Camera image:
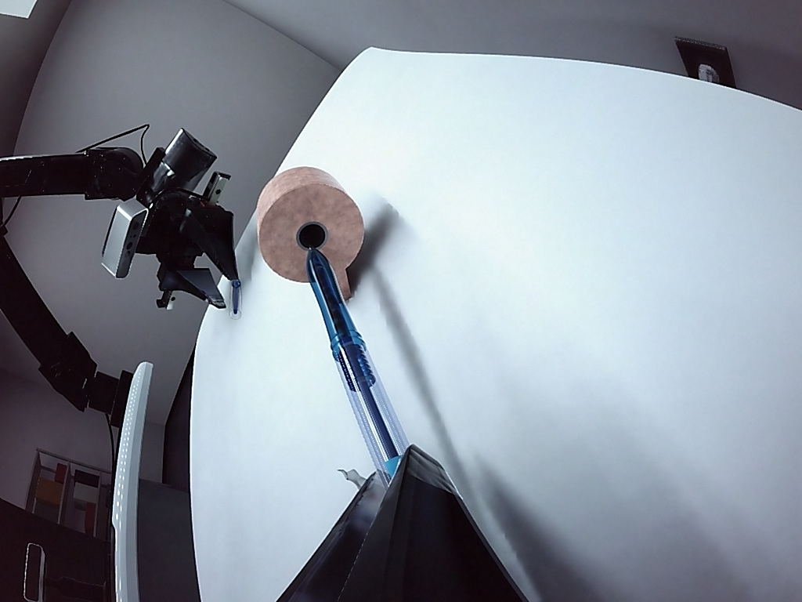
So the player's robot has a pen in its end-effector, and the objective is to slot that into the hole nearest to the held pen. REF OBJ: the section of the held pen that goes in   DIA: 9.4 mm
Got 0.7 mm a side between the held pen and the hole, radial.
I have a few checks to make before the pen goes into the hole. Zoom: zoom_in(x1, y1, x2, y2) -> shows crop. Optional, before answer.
zoom_in(260, 200, 360, 300)
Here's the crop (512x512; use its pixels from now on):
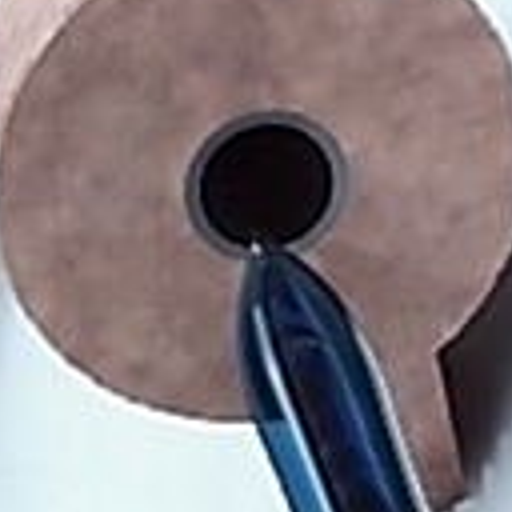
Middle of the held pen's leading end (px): x=255, y=227
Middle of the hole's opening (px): x=267, y=187
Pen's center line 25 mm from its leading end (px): x=329, y=432
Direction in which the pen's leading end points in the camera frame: [-0.38, -0.67, 0.63]
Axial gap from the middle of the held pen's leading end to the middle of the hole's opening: 2.0 mm
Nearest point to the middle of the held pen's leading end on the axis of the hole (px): x=271, y=198
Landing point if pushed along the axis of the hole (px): x=251, y=217

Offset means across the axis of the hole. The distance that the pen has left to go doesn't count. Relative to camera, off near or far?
Far

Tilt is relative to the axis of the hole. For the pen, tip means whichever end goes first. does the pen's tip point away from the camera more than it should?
no
